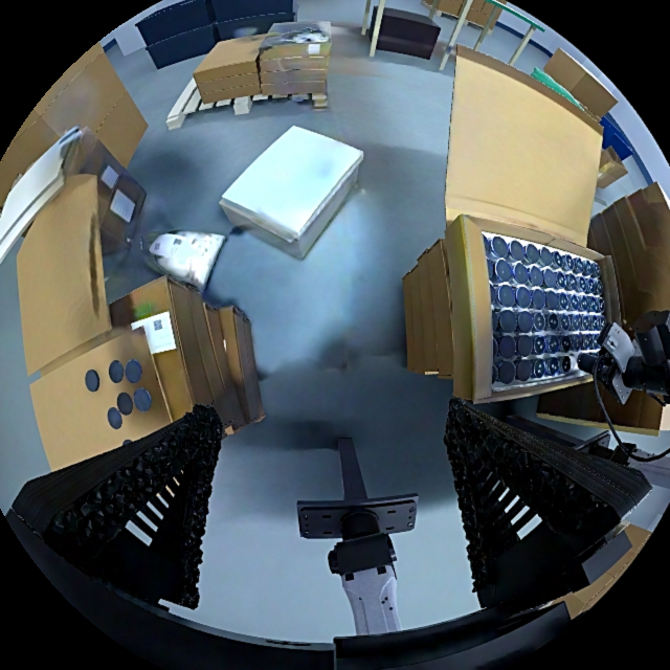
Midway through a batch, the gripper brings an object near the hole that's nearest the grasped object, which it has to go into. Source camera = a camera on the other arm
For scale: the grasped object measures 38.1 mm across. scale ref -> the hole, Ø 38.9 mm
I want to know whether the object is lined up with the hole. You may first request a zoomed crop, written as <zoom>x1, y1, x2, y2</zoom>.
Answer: <zoom>530, 310, 640, 420</zoom>
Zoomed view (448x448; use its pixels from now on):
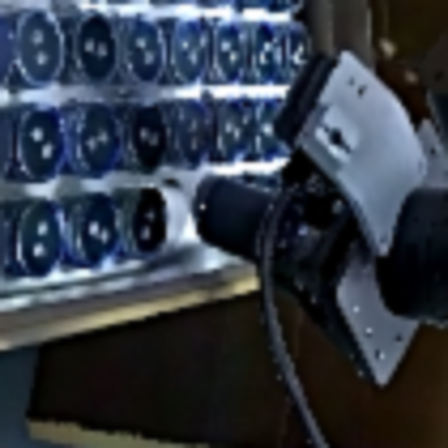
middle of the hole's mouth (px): (168, 215)
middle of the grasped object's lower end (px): (217, 210)
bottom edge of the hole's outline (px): (165, 251)
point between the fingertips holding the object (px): (277, 238)
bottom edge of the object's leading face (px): (208, 245)
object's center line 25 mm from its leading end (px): (250, 223)
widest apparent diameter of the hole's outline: 72 px
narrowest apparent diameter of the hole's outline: 37 px
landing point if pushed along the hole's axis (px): (180, 208)
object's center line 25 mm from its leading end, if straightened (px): (251, 212)
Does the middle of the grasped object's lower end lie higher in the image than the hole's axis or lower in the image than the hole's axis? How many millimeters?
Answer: Unclear from this view: somewhere between 6.0 mm higher and 4.0 mm lower. A closer look or another angle would help.
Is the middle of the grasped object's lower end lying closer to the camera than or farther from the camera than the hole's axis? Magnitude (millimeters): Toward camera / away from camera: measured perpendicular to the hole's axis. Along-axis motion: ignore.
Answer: Can't tell exactly from this view: probably between 4.0 mm closer and 15.0 mm farther. A closer look or another angle would help.
